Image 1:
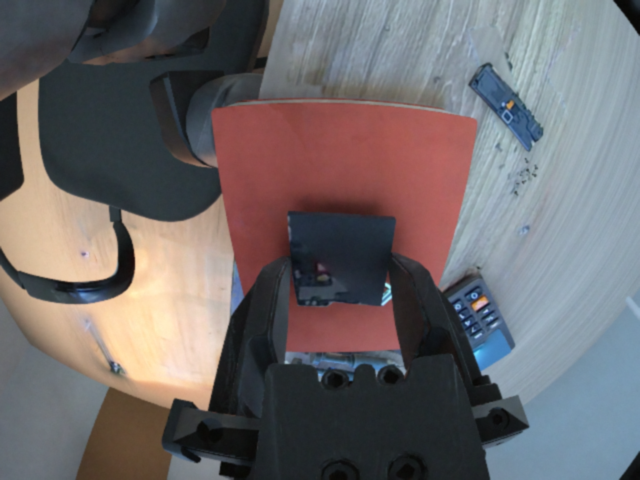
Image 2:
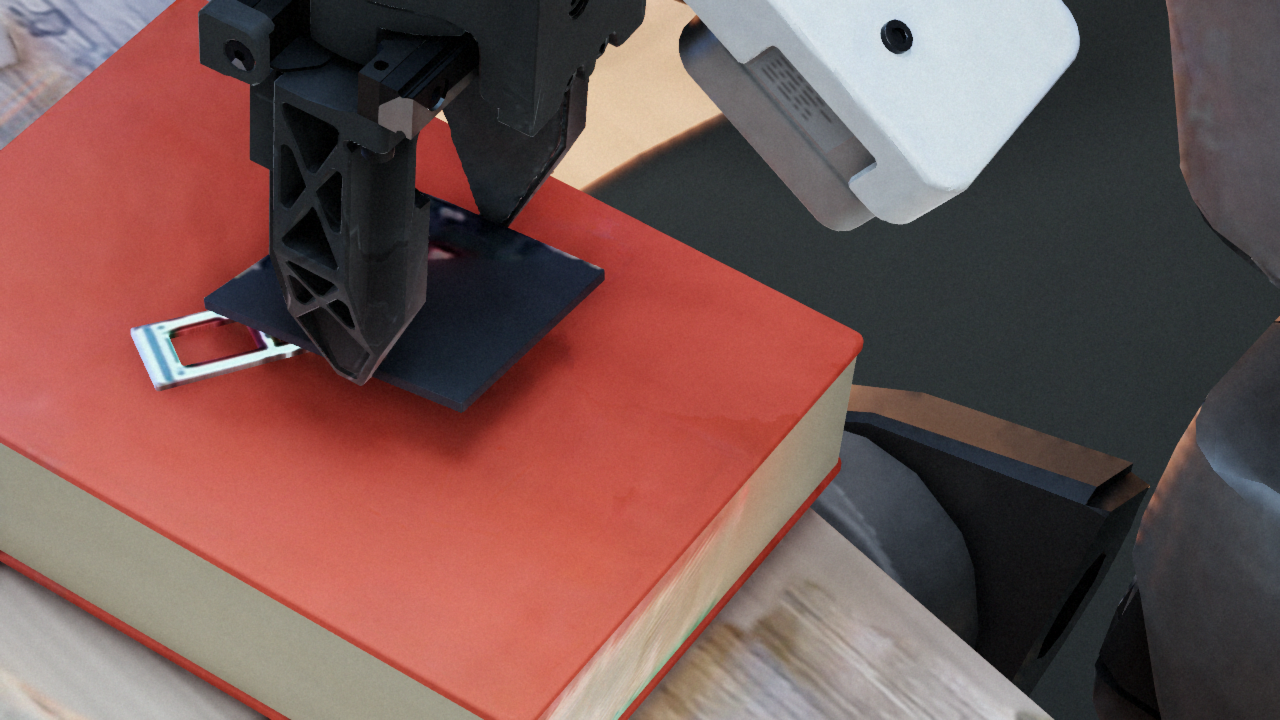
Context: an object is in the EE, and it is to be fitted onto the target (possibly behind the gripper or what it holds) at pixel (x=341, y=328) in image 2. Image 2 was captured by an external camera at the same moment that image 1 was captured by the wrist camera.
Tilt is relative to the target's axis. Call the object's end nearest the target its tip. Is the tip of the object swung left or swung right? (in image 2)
It's swung right.
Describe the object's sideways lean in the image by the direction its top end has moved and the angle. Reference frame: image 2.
Left, 6°
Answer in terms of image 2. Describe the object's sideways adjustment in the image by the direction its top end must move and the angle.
Right, 6°
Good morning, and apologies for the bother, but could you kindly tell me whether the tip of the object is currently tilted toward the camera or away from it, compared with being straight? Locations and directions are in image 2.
Toward
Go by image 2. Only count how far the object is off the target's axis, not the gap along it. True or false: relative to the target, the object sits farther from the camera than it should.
False
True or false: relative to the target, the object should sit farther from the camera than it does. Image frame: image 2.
True
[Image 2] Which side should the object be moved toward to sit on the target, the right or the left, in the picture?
left
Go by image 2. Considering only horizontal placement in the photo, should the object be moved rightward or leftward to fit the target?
It should be moved leftward.
